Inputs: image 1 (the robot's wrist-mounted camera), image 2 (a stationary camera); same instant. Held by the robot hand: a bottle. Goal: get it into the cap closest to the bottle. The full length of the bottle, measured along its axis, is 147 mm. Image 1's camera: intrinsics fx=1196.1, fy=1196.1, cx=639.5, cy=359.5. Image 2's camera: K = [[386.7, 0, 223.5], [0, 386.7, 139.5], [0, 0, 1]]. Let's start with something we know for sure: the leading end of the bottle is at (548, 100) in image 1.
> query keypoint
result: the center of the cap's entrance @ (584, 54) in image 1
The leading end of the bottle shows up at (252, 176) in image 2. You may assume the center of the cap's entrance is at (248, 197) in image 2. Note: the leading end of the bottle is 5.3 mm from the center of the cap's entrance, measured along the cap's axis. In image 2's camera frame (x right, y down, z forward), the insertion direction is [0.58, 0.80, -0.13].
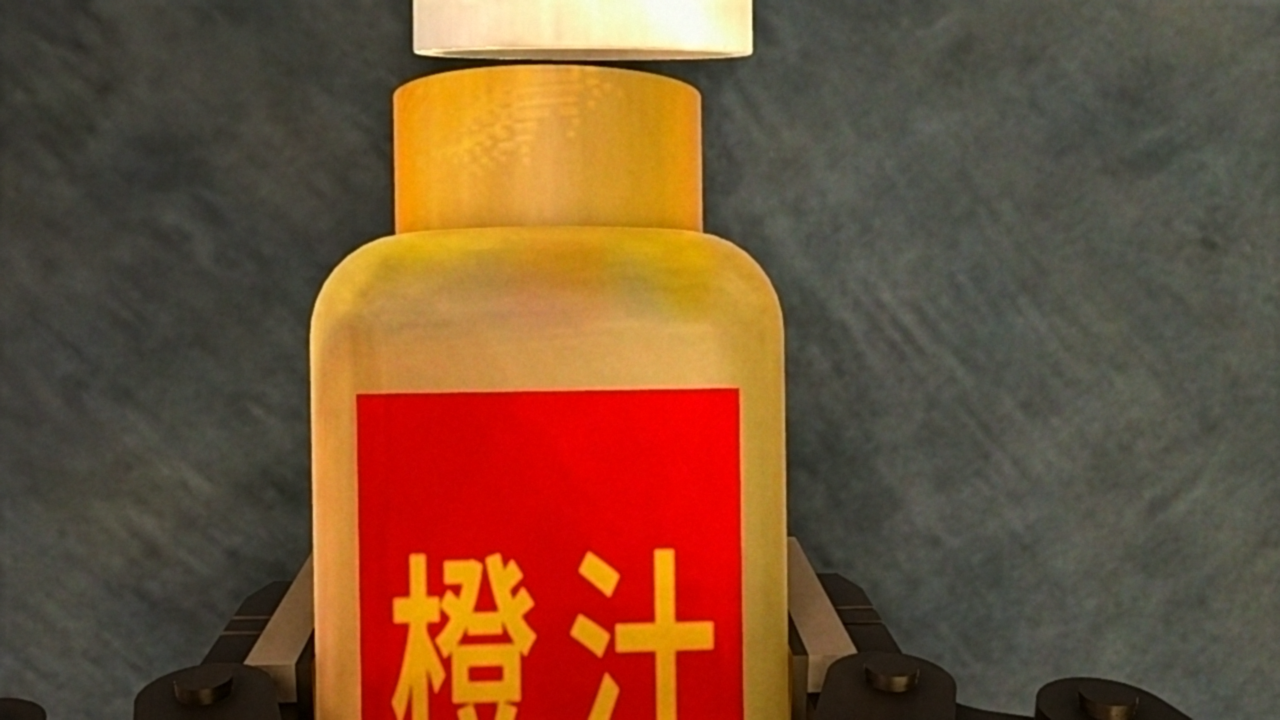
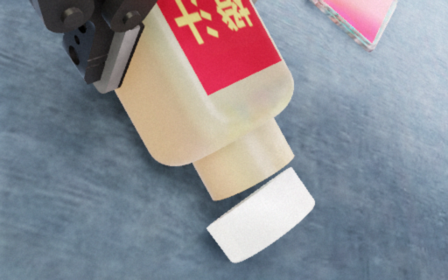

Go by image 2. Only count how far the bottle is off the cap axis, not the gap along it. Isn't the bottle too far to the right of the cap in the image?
Yes

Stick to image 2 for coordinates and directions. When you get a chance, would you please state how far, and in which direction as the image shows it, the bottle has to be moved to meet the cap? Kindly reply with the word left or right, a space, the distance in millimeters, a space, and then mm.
left 6 mm

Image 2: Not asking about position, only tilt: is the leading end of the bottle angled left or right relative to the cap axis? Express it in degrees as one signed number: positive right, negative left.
-7

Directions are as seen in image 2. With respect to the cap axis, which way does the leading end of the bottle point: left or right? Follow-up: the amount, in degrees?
7° left

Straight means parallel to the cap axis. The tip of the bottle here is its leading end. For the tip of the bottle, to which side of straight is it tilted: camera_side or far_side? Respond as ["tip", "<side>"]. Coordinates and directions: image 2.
["tip", "far_side"]

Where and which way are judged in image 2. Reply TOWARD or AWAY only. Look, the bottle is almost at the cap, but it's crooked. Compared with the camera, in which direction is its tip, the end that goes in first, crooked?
AWAY

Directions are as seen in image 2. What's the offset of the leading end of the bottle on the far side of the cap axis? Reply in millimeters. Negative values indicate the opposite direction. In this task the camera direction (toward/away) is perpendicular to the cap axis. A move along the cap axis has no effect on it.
-1

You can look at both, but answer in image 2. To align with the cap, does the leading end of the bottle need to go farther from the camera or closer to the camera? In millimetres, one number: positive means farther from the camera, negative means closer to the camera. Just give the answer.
1
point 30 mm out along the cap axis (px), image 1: (586, 305)
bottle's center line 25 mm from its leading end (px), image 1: (551, 317)
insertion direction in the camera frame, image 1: [0.00, -0.98, -0.21]
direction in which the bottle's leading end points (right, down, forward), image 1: [-0.01, -1.00, -0.01]
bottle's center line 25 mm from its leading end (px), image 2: (221, 119)
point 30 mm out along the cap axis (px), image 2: (203, 134)
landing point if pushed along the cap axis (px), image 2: (261, 188)
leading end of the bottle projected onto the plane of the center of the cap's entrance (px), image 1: (547, 53)
